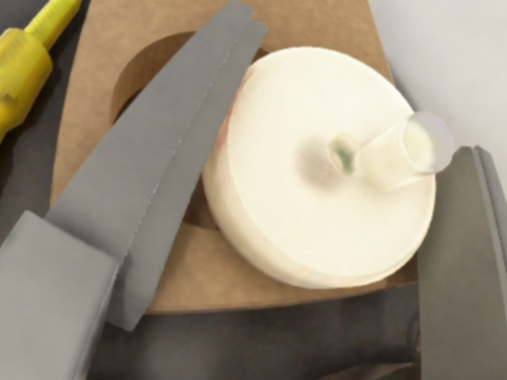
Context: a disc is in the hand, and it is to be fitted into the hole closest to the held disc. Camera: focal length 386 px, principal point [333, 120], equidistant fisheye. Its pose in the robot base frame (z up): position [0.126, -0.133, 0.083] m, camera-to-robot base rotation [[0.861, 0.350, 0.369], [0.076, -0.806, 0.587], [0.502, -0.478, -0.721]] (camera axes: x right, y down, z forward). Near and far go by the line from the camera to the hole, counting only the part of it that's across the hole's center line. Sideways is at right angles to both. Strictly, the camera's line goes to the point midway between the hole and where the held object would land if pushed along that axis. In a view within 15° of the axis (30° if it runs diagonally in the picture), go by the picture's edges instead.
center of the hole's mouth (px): [223, 118]
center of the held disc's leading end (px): [311, 175]
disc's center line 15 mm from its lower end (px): [355, 147]
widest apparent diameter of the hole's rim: 223 px
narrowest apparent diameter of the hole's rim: 189 px
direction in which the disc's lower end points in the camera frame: [-0.49, 0.39, 0.78]
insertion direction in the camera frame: [-0.50, 0.48, 0.72]
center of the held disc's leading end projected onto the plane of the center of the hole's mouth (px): [303, 181]

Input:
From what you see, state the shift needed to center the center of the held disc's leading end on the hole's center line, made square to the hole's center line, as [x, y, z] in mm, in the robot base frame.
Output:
[-17.8, 7.1, 0.0]

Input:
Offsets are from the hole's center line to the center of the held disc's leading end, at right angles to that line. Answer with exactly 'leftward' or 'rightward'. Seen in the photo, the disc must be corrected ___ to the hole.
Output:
leftward

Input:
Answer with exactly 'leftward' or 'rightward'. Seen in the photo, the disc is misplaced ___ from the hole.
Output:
rightward

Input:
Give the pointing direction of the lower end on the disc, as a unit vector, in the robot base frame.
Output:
[0.00, 0.10, -0.99]

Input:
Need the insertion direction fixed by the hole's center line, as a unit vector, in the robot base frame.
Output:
[0.00, 0.00, -1.00]

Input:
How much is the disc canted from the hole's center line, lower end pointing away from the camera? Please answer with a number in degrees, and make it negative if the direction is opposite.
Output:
5

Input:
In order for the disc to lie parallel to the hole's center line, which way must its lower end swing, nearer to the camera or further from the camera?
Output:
nearer
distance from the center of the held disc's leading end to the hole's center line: 19.2 mm
